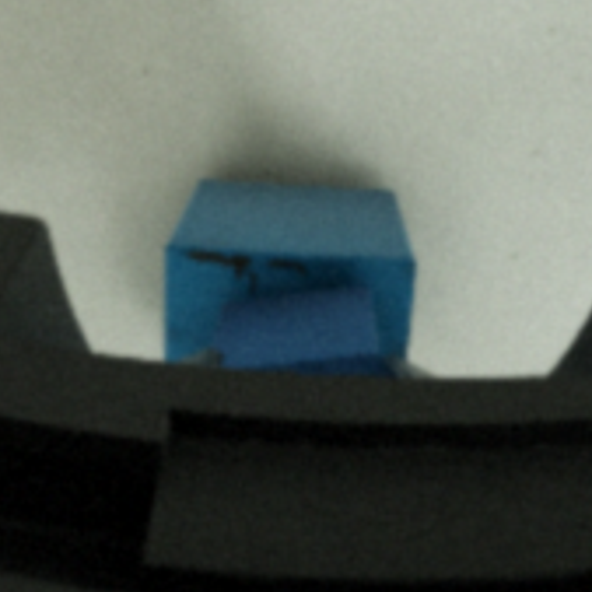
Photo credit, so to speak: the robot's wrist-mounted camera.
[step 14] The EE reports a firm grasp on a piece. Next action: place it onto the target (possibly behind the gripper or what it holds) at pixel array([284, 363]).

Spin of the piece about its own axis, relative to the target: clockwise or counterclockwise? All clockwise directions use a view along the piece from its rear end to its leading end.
Counterclockwise
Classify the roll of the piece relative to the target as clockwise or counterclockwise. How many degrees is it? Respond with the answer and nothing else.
11° counterclockwise
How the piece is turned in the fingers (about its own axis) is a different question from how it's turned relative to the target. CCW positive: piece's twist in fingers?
+12°
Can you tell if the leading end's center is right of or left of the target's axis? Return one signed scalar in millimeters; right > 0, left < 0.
+4.2
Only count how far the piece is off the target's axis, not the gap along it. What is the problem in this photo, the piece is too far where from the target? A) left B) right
B
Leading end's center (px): (305, 356)
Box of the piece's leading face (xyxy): [222, 284, 385, 420]
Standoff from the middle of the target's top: 0.4 mm
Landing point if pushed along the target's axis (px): (305, 355)
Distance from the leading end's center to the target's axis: 4.8 mm
